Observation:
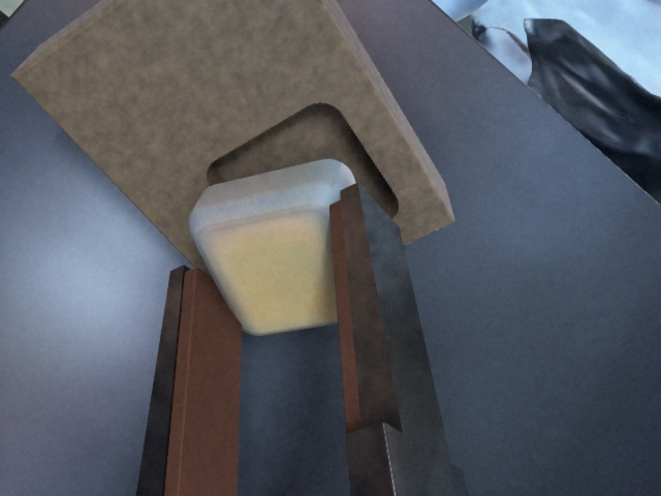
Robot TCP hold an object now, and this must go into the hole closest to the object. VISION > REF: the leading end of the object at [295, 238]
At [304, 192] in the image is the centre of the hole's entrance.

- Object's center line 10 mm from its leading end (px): [286, 265]
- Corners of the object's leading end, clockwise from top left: [193, 186], [347, 151], [391, 287], [252, 309]
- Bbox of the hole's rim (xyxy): [196, 93, 407, 273]
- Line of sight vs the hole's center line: 33 degrees
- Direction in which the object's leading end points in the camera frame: [0.14, -0.57, 0.81]
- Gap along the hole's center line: 15 mm
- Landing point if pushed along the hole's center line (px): [298, 199]
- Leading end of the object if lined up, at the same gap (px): [302, 231]
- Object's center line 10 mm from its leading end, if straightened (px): [293, 267]

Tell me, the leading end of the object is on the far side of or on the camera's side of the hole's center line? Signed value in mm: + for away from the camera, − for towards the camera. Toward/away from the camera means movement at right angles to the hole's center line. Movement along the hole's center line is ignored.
2

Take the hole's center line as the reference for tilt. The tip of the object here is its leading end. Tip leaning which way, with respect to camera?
Away from the camera.

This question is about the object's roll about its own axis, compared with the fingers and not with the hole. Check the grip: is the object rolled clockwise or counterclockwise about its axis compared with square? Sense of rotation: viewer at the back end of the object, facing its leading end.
Clockwise

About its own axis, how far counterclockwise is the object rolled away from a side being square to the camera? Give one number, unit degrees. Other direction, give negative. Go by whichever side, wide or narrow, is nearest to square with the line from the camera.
35

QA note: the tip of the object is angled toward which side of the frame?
Right

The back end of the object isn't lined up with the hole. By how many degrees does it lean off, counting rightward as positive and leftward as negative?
-8°

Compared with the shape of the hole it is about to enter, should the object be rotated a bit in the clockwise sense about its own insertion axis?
No
